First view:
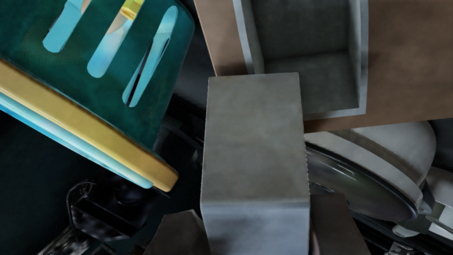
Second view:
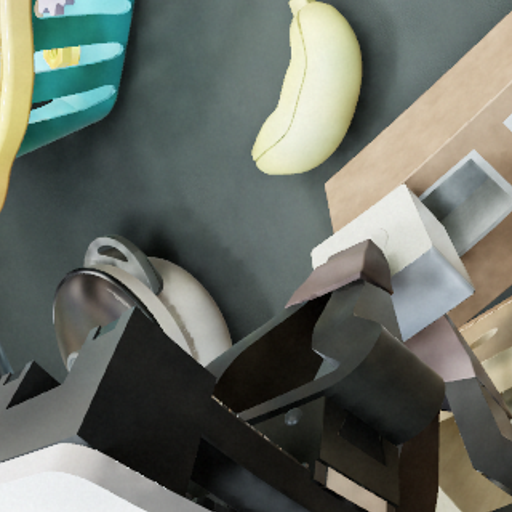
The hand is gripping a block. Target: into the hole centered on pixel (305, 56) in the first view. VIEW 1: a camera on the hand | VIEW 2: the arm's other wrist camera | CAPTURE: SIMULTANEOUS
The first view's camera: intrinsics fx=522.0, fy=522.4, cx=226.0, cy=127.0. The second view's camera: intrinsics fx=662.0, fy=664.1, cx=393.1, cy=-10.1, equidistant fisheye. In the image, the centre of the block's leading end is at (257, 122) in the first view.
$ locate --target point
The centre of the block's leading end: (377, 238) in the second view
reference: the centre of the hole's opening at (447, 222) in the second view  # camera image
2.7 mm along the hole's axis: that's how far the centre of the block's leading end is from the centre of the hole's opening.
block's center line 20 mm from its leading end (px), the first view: (258, 186)
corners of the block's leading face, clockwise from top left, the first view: (208, 73), (298, 68), (297, 163), (224, 166)
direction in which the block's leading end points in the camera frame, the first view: [0.03, -0.76, 0.65]
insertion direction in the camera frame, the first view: [0.02, -0.77, 0.64]
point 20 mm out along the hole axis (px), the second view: (464, 255)
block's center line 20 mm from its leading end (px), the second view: (388, 273)
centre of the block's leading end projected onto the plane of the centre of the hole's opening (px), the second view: (376, 234)
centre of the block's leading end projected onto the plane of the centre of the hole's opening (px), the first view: (257, 115)
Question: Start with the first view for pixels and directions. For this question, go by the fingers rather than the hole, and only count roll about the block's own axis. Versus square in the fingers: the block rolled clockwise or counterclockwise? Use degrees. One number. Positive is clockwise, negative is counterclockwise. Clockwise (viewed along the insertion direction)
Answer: -1
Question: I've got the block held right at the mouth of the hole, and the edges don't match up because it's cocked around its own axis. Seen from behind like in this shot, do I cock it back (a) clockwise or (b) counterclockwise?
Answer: b
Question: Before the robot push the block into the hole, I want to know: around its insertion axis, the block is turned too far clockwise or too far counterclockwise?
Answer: Too far clockwise
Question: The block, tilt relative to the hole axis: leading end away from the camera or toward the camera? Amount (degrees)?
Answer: 0°
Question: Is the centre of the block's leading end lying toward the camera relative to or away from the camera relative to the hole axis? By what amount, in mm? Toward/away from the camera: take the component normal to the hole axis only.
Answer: 19.7 mm away
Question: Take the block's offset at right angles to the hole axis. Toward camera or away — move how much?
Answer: 19.7 mm toward the camera.
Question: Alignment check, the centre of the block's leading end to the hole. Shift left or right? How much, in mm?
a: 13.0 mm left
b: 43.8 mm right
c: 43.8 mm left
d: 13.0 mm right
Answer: d
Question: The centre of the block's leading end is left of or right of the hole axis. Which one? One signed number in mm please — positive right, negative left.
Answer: -13.0
